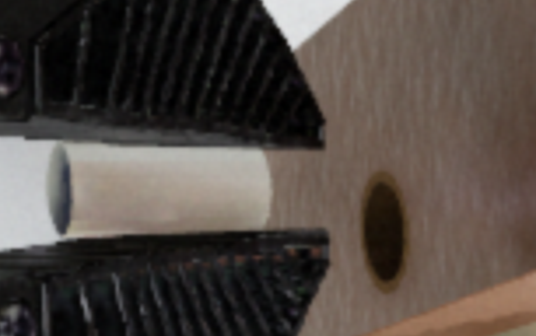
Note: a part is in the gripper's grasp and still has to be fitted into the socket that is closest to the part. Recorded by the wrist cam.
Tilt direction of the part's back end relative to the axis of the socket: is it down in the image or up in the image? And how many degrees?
up, 1°
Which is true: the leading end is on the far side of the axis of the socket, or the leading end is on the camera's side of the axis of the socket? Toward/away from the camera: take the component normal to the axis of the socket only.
camera's side
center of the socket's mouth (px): [383, 232]
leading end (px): [258, 189]
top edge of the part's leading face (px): [257, 144]
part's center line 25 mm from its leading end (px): [57, 189]
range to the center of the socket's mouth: 22.1 cm
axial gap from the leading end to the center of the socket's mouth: 18 mm
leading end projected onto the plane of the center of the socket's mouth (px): [387, 186]
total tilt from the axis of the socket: 1°
